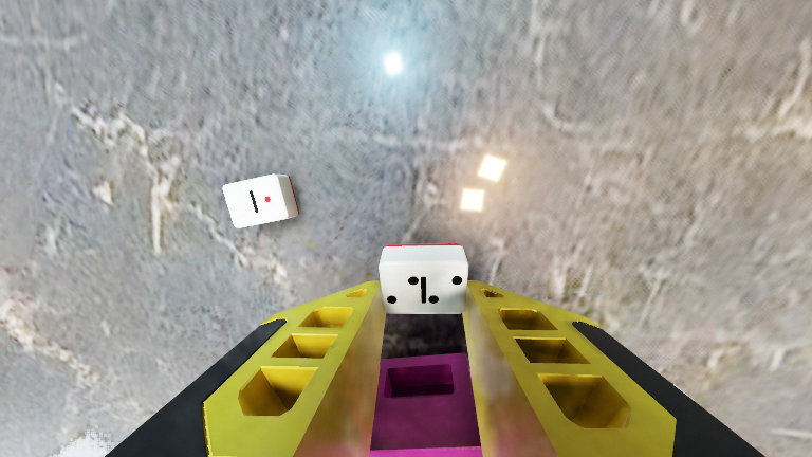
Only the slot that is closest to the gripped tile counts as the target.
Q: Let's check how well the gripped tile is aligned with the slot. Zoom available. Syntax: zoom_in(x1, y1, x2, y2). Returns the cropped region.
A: zoom_in(270, 180, 530, 440)
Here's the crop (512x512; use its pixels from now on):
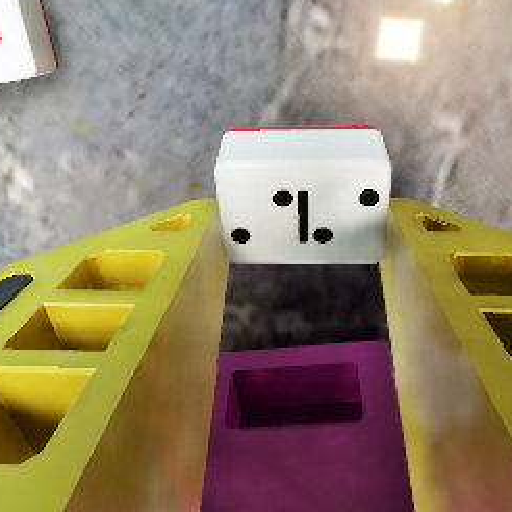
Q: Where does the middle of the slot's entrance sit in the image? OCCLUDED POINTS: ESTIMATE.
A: (292, 394)
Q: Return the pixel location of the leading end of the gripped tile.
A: (303, 241)
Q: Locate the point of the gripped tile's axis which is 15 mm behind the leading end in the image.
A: (302, 174)
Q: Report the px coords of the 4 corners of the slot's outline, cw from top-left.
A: (231, 370), (356, 361), (364, 420), (223, 429)
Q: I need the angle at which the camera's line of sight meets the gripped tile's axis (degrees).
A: 49
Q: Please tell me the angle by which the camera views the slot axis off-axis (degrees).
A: 38
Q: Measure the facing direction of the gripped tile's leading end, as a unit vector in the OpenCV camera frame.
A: [0.05, 0.91, 0.42]
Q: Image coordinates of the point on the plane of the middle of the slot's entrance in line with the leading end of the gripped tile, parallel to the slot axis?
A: (328, 392)
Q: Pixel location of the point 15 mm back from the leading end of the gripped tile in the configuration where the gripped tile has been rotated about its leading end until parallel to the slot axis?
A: (292, 173)
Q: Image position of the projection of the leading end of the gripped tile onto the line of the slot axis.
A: (262, 244)
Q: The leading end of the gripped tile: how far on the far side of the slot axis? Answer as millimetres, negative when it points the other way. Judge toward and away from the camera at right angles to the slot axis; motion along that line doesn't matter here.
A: -1.3
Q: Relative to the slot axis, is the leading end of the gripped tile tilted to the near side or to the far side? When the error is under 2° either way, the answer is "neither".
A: far side
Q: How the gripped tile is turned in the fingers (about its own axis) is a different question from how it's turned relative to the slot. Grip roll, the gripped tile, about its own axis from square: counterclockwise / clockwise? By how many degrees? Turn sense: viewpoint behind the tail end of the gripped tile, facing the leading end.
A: 0°
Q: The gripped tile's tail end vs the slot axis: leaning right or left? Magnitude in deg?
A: 6° right
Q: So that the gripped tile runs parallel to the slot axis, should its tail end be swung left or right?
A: left
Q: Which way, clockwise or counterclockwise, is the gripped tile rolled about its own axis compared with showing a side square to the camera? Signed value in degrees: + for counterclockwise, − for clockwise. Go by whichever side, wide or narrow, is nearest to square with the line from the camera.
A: 0
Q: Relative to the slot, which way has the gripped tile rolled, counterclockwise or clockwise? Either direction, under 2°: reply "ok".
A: ok
